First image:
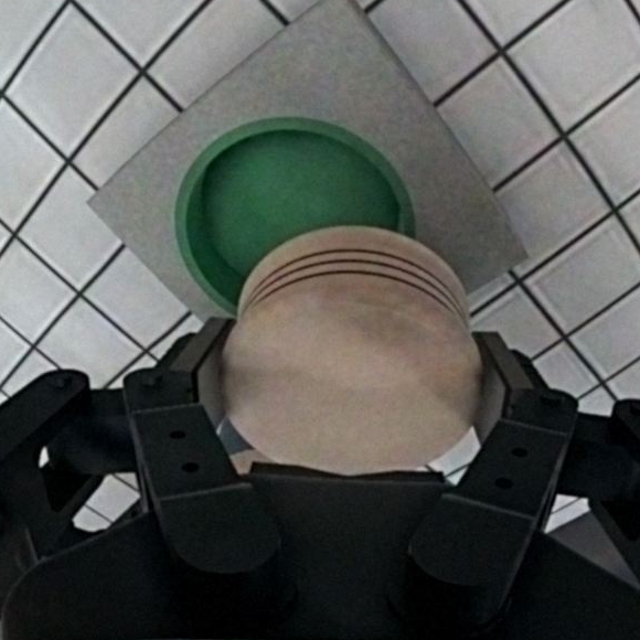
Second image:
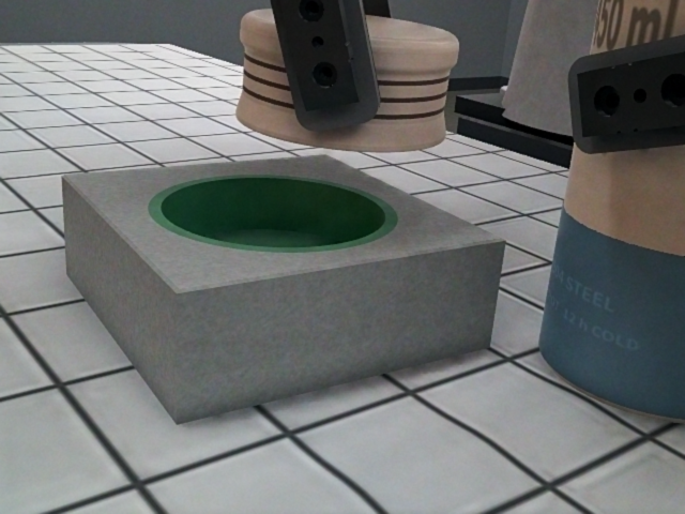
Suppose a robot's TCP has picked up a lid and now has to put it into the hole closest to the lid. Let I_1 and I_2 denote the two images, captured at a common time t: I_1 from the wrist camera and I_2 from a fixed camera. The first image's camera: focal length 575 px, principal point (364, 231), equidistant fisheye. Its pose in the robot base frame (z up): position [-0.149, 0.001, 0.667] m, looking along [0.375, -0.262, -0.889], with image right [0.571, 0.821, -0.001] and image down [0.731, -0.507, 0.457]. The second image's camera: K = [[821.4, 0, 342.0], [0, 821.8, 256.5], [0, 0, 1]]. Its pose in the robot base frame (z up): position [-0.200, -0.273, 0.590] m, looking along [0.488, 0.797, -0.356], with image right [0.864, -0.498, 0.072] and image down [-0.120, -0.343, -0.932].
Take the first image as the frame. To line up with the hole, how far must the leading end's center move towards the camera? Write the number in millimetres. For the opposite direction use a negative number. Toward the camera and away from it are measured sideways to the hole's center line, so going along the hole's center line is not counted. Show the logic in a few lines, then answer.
The first image: leading end at (353, 327), hole at (292, 235)
The second image: leading end at (340, 124), hole at (274, 208)
Let g be the gap along the axis, d the offset away from the first image's camera, and s the offset to the right in the first image
s ≈ 20.7 mm
In the first image it looks 20.8 mm out along the axis: 0.48 g + 0.87 d - 0.11 s = 20.8
In the second image it looks 26.8 mm out along the axis: 0.95 g - 0.09 d + 0.29 s = 26.8
Solving: g = 23.2 mm, d = 13.7 mm
Final answer: 13.7
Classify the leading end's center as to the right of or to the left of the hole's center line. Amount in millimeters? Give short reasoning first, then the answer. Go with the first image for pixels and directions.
Leading end at (353, 327), hole at (292, 235)
Gap along the axis ≈ 23.0 mm
Pushed straight in, it lands at (354, 283)
Its miss has a component of 67.7 px to the right
Scale that way ≈ 3.27 px/mm
Offset = 67.7 / 3.27 = 20.7 mm
Final answer: 20.7 mm right
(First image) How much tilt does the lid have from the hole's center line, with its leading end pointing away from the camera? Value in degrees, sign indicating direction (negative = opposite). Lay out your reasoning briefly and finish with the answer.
If it were straight, the lid would be seen about 37° from end-on
It's seen about 39° from end-on
Its back end leans 39 - 37 = 2° further from the camera, so its leading end points nearer to the camera
Final answer: -2
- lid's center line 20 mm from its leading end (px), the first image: (351, 376)
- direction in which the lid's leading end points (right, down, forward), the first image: [0.01, -0.49, 0.87]
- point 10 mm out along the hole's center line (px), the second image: (276, 176)
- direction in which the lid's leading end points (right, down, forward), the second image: [-0.10, 0.92, 0.37]
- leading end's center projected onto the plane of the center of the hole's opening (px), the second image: (335, 196)
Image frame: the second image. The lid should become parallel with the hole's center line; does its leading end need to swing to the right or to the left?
right
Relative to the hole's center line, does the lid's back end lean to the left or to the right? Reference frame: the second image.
right
